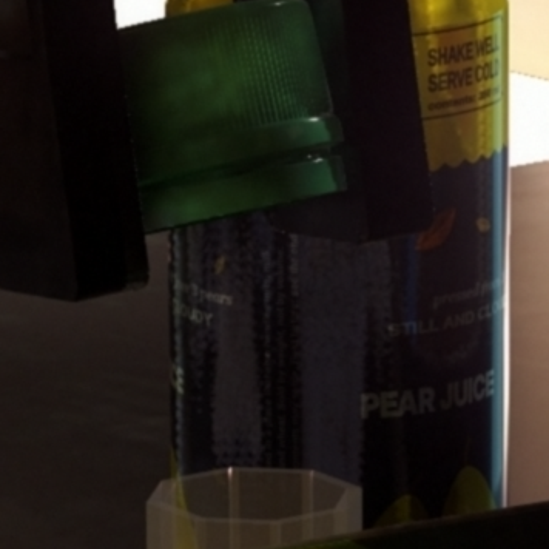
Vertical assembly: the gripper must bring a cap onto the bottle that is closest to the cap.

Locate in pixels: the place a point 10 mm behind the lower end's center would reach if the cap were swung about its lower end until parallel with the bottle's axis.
(218, 114)

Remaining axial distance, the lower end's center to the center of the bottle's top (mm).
26.5 mm

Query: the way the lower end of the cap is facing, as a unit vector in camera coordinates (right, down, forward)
[0.21, 0.98, 0.01]

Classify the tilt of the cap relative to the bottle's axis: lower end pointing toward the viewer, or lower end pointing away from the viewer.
Toward

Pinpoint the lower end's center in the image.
(219, 218)

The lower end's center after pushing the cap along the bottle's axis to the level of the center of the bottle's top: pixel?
(222, 488)

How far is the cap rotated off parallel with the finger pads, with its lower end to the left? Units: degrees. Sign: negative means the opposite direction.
0

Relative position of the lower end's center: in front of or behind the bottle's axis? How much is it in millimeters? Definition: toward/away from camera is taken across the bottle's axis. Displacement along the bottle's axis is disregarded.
Behind, 2.4 mm

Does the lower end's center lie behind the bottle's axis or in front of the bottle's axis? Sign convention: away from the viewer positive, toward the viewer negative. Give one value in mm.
2.4

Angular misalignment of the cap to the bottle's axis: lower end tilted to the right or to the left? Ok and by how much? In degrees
Right, 11°

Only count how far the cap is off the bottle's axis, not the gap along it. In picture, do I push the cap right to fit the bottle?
Yes

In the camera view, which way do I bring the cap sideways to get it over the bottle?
To the right

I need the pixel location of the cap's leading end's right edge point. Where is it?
(348, 190)

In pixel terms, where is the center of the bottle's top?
(254, 495)
